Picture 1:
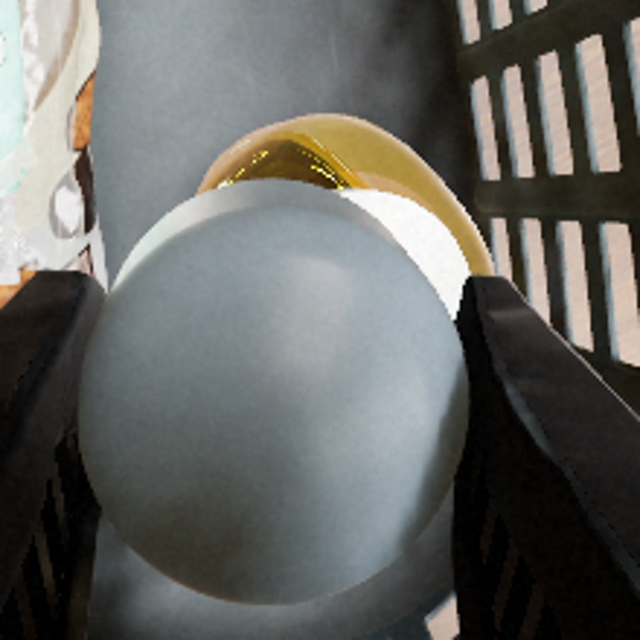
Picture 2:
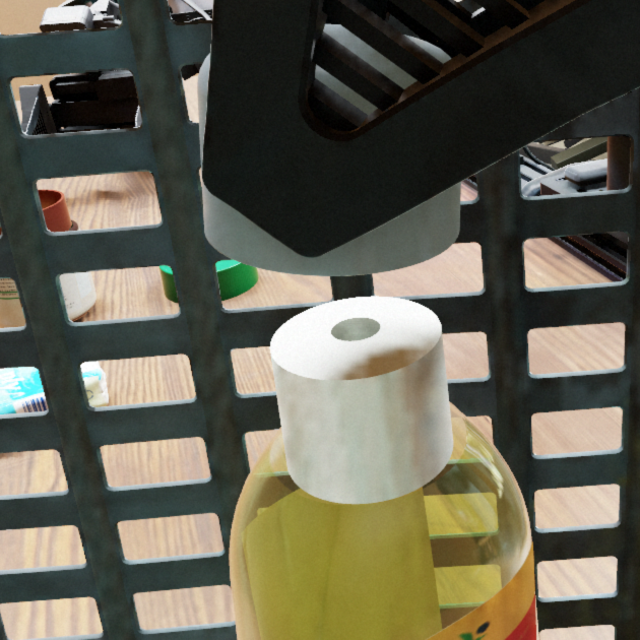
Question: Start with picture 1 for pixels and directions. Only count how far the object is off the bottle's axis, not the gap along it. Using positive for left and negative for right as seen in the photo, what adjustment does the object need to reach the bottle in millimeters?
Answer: -12 mm
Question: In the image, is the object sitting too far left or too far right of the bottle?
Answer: Left
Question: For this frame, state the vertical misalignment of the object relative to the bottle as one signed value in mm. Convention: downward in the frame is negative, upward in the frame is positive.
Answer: -2 mm
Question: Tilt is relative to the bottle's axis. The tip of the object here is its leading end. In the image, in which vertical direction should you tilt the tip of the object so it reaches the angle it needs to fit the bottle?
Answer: Down
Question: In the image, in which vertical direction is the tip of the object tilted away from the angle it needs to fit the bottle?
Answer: Up
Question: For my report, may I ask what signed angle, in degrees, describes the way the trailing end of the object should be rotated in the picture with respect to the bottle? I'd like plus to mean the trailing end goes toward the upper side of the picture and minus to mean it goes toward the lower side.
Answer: +6°
